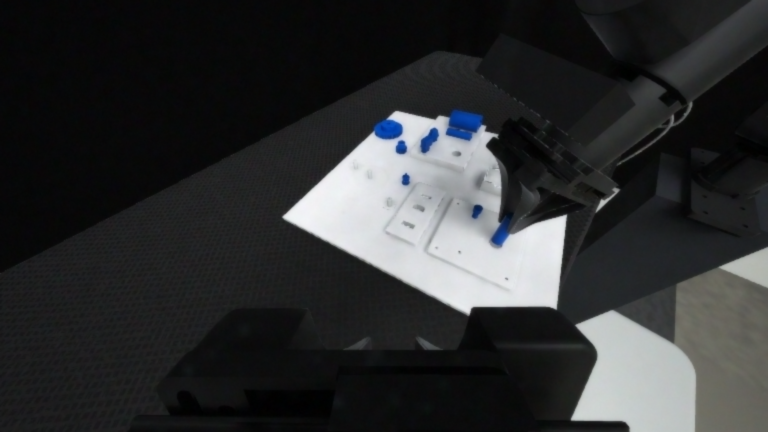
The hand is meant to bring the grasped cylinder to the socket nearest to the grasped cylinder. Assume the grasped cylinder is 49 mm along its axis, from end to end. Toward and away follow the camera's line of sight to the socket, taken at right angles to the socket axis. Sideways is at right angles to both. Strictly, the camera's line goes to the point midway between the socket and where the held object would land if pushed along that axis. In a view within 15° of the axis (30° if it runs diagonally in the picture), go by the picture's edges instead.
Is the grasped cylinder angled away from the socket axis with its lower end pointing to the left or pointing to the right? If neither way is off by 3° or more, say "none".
none
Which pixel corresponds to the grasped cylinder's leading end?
[497, 240]
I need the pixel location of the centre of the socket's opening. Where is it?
[495, 242]
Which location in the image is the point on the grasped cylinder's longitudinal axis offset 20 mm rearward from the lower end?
[503, 231]
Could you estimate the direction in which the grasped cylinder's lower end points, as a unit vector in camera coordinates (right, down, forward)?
[0.00, 0.64, 0.77]
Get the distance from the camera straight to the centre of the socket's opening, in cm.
34.1 cm
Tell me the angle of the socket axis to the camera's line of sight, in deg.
39
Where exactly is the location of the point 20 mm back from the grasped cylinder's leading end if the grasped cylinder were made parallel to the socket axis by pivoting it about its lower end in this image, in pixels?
[502, 231]
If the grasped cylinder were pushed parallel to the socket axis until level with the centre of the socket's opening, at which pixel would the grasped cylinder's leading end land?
[495, 242]
